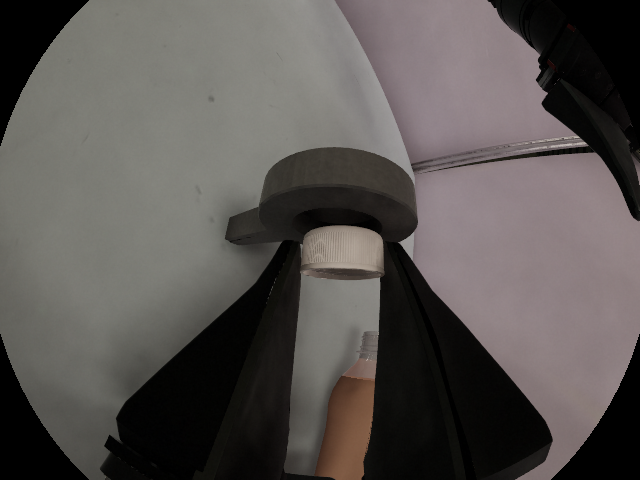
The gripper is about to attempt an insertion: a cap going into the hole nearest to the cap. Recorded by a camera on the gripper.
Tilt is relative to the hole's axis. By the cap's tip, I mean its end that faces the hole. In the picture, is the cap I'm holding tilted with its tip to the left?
Yes
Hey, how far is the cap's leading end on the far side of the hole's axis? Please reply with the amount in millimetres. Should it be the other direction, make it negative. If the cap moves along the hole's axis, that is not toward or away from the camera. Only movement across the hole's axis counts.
4.4
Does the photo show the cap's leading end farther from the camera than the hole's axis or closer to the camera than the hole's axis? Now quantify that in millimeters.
farther, 4.4 mm
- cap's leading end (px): (343, 237)
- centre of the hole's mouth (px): (337, 228)
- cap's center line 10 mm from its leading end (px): (342, 264)
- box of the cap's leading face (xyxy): [304, 223, 382, 247]
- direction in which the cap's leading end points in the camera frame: [0.06, -0.96, 0.28]
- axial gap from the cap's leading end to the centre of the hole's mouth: 1.9 mm
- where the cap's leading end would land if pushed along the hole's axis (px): (343, 232)
